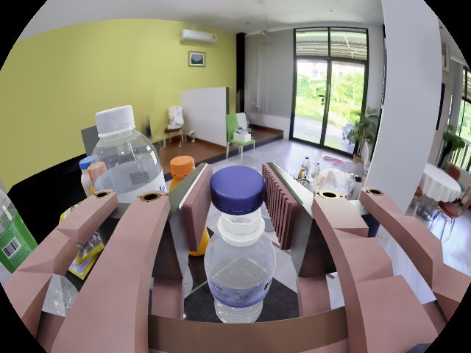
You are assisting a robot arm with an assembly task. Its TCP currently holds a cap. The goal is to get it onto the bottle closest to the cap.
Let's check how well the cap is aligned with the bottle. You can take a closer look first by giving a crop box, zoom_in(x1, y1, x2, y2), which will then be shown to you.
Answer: zoom_in(180, 150, 280, 250)
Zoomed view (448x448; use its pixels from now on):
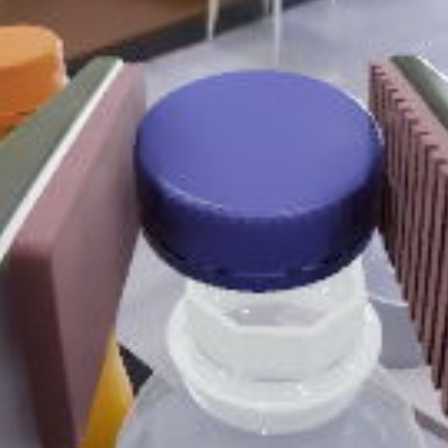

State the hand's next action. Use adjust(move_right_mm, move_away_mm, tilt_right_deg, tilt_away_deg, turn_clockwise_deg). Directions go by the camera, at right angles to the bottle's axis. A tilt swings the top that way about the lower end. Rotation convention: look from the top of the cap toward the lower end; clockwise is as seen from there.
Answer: adjust(2.5, -0.1, 0, 7, 0)
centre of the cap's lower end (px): (258, 204)
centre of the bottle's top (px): (275, 274)
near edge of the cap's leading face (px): (255, 293)
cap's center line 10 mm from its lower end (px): (258, 143)
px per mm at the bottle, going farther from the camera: 4.5
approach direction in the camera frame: [0.00, 0.88, 0.47]
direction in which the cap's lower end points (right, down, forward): [0.01, 0.81, 0.58]
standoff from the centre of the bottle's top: 12 mm
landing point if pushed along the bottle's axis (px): (257, 273)
